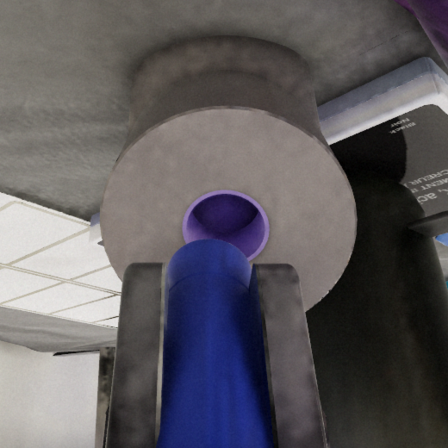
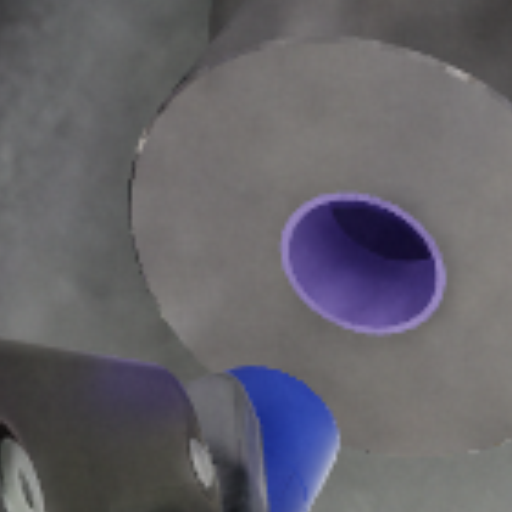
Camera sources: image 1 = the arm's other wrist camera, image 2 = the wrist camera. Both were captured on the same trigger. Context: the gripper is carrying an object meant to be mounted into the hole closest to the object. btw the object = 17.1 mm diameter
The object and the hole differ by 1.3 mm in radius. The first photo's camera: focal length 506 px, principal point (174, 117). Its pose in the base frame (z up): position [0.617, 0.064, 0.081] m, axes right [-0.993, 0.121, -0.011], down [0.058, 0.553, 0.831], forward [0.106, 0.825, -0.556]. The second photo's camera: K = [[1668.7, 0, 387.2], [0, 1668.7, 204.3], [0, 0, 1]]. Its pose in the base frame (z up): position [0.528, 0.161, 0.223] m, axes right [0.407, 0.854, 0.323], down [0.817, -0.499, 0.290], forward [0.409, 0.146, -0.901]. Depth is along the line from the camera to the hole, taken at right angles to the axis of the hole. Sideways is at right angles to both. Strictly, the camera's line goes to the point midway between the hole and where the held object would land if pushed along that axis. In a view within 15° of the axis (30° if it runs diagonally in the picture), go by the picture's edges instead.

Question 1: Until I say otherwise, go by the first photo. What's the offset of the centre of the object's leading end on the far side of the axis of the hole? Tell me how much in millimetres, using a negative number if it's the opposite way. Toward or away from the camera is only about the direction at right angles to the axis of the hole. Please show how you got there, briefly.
The first photo: leading end at (209, 275), hole at (225, 229)
The second photo: leading end at (270, 423), hole at (361, 265)
Let g be the gap along the axis, d the offset away from the first photo's camera, and s the offset to the right in the first photo
s ≈ -3.6 mm
In the first photo it looks 9.0 mm out along the axis: 0.5 g + 0.87 d + 0.02 s = 9.0
In the second photo it looks 21.3 mm out along the axis: 0.64 g - 0.53 d - 0.55 s = 21.3
Solving: g = 26.3 mm, d = -4.7 mm
=> -4.7

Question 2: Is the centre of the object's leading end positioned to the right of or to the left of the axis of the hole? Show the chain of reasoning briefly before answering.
Leading end at (209, 275), hole at (225, 229)
Gap along the axis ≈ 26.3 mm
Pushed straight in, it lands at (211, 212)
Its miss has a component of 14.4 px to the left
Scale that way ≈ 4.01 px/mm
Offset = 14.4 / 4.01 = 3.6 mm
=> left

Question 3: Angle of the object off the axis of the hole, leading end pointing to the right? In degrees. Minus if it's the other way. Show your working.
Leading end at (209, 275)
30 mm back along its center line: (211, 400)
If it were straight, that would be at (205, 400)
The difference has a component of 6.1 px to the right
At about 7.0 px/mm, that's 6.1 / 7.0 = 0.9 mm
Its rear end leans asin(0.9 / 30) = 2° that way, so its leading end points to the left
=> -2

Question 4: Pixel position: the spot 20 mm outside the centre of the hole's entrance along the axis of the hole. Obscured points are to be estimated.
(226, 277)

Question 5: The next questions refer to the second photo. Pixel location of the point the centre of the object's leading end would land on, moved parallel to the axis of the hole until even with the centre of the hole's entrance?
(339, 293)
